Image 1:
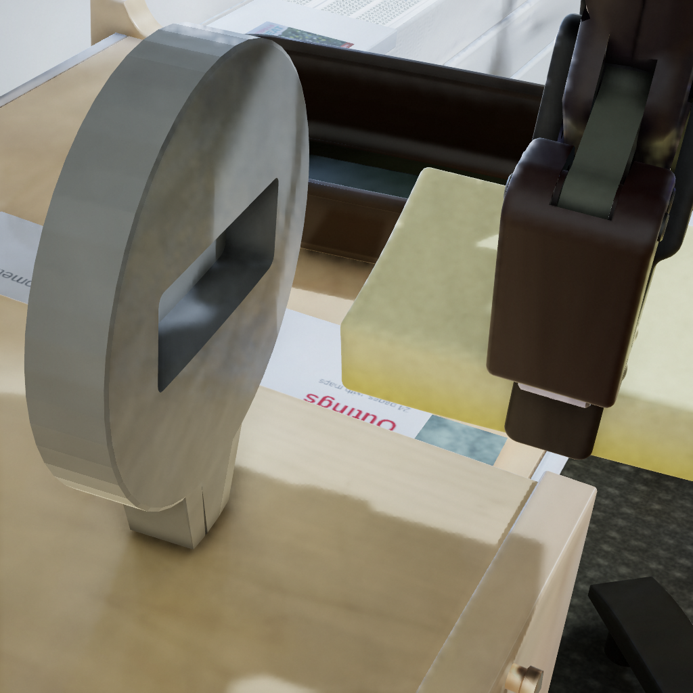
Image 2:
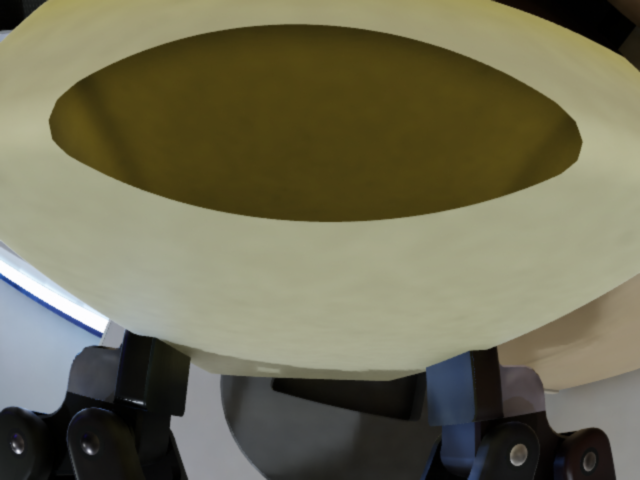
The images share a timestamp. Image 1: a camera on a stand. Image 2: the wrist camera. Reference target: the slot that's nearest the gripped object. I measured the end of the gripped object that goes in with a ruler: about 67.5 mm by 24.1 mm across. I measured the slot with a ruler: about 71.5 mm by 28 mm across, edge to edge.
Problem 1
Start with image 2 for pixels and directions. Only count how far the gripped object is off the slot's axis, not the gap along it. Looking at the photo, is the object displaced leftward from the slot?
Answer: Yes

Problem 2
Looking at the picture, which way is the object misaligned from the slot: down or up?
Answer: Up

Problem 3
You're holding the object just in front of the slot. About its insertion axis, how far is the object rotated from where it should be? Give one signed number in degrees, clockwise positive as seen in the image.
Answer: -13°
